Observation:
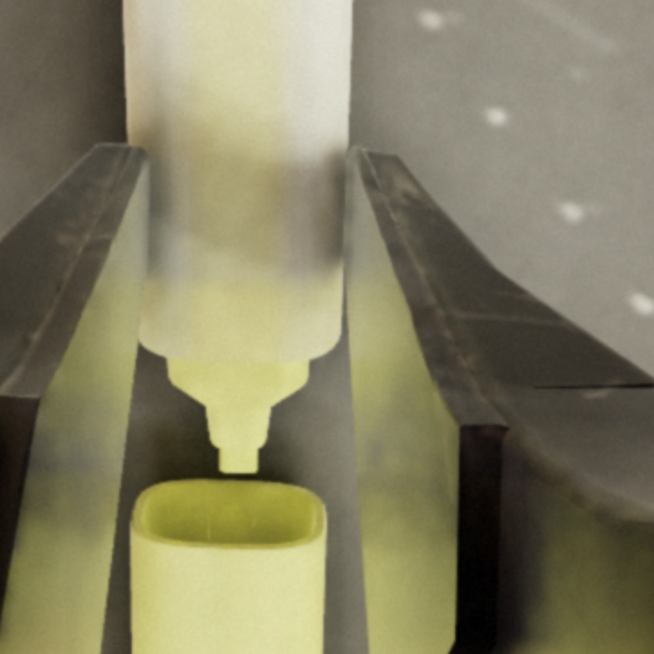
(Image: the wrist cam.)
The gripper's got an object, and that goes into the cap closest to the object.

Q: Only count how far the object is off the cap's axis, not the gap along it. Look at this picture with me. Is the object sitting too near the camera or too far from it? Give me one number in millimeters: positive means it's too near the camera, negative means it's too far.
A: -0.9 mm

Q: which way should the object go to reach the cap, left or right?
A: left

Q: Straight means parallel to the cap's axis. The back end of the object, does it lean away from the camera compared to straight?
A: No
